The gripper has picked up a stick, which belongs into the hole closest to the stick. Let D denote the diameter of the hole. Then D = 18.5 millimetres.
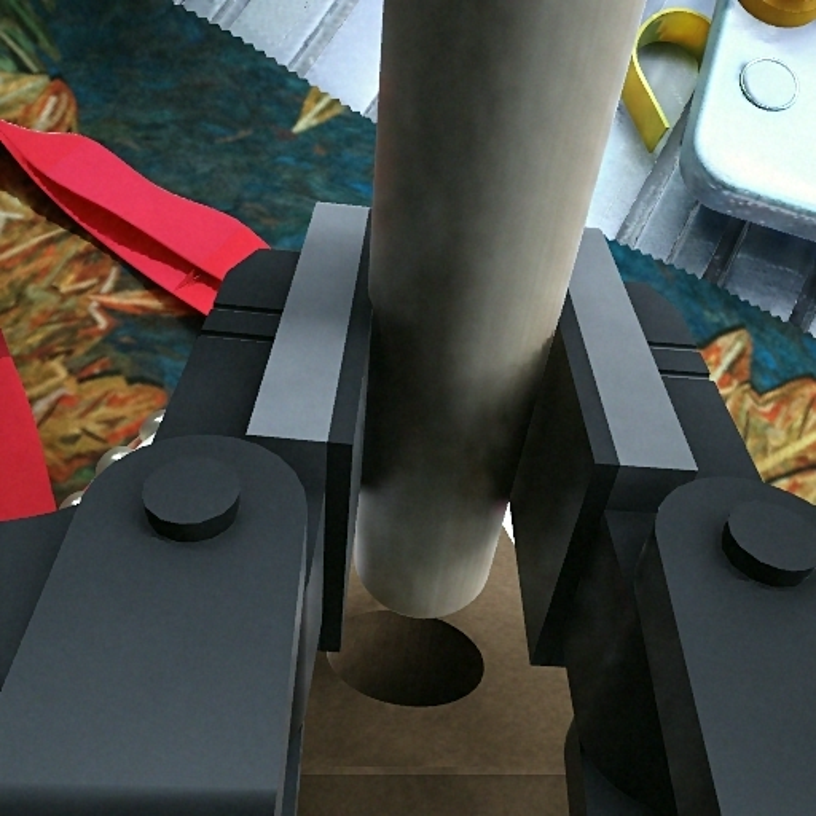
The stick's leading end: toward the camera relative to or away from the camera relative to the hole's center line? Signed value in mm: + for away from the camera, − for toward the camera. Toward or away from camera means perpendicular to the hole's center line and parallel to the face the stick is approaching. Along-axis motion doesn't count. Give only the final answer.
-0.4
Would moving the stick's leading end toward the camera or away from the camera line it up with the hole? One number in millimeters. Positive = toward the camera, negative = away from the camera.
-0.4
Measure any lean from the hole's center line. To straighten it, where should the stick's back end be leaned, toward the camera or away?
It should be leaned away from the camera.
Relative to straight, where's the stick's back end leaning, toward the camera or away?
It's leaning toward the camera.
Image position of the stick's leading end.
(420, 565)
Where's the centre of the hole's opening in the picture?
(405, 654)
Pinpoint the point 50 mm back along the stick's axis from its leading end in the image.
(490, 138)
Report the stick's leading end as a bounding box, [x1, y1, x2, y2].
[353, 513, 487, 624]
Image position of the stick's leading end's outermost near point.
(411, 623)
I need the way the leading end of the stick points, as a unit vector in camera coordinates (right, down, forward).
[-0.09, 0.73, 0.68]
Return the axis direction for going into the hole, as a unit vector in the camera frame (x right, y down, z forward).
[-0.14, 0.94, 0.30]
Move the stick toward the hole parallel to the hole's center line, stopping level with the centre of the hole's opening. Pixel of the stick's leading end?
(406, 656)
